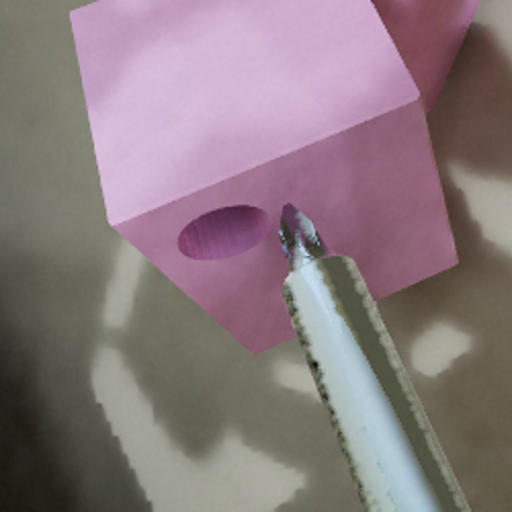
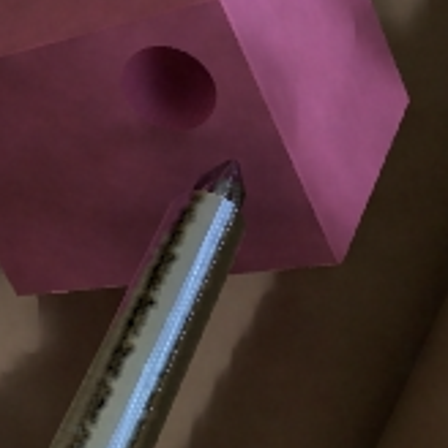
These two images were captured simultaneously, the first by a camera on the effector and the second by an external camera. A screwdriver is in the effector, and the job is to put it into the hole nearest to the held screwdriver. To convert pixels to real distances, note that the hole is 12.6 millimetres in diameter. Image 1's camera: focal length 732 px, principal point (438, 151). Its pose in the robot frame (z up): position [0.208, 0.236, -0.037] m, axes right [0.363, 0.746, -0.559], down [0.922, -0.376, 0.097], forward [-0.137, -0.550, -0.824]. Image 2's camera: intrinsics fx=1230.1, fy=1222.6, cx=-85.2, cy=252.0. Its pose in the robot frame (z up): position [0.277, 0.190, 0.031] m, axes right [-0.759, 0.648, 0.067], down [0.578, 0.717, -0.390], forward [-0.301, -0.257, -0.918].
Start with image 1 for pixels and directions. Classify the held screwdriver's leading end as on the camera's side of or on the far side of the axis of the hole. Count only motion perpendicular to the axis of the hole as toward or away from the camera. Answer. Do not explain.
camera's side
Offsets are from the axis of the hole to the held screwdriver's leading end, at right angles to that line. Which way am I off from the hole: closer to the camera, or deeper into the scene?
Closer to the camera.
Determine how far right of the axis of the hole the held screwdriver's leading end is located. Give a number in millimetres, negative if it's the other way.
8.6
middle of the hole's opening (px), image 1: (225, 233)
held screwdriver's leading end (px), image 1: (287, 205)
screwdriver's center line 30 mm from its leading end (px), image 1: (380, 423)
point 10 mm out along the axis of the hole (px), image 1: (243, 297)
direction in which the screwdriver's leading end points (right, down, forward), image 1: [-0.44, -0.72, 0.53]
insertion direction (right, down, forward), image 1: [-0.39, -0.75, 0.53]
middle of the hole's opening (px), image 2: (168, 89)
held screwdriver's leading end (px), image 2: (234, 161)
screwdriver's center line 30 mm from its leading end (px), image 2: (156, 329)
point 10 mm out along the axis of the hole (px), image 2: (139, 133)
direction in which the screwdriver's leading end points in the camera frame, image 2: [0.44, -0.66, 0.60]
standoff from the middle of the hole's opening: 3.9 mm
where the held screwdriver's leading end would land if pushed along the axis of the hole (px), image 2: (243, 143)
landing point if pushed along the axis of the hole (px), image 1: (278, 181)
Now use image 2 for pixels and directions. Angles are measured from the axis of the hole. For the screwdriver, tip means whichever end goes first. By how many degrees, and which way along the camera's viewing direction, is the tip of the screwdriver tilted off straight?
1.5° toward the camera
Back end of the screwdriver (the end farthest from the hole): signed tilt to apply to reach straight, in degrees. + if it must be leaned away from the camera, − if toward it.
-1.5°
